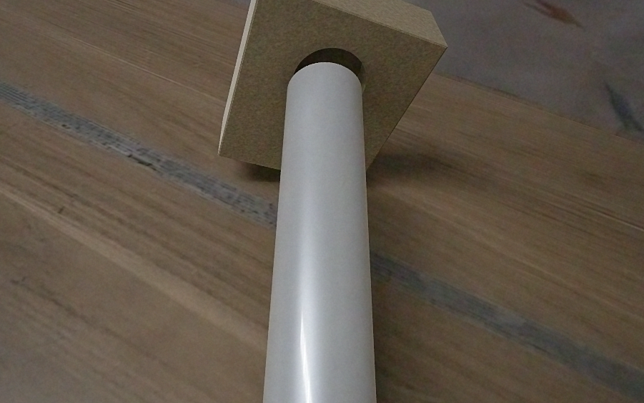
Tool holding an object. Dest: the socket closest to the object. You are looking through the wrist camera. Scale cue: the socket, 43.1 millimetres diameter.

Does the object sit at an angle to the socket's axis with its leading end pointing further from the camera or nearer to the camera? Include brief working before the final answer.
If it were straight, the object would be seen about 34° from end-on
It's seen about 43° from end-on
Its back end leans 43 - 34 = 9° further from the camera, so its leading end points nearer to the camera
Answer: Nearer
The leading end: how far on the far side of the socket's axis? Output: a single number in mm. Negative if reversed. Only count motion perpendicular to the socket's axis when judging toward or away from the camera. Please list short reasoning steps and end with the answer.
Leading end at [324, 91], socket at [329, 83]
Gap along the axis ≈ 11.3 mm
Pushed straight in, it lands at [322, 80]
Its miss has a component of 4.5 px nearer to the camera
Scale that way ≈ 1.54 px/mm
Offset = 4.5 / 1.54 = 2.9 mm
Answer: -2.9
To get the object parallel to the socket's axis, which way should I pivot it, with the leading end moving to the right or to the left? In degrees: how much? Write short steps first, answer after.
Leading end at [324, 91]
50 mm back along its center line: [323, 162]
If it were straight, that would be at [331, 151]
The difference has a component of 9.5 px to the left
At about 2.04 px/mm, that's 9.5 / 2.04 = 4.7 mm
Its back end leans asin(4.7 / 50) = 5° that way, so its leading end points to the right
Answer: Left, 5°
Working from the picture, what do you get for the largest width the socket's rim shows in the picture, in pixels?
75 px
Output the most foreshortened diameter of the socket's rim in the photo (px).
65 px
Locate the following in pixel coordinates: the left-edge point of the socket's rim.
[292, 89]
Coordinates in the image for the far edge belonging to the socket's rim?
[332, 114]
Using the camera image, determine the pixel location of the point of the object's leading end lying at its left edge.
[288, 94]
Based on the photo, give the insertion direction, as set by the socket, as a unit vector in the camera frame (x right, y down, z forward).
[-0.02, -0.79, 0.61]
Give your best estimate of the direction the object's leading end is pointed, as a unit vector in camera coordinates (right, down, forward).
[0.04, -0.88, 0.48]
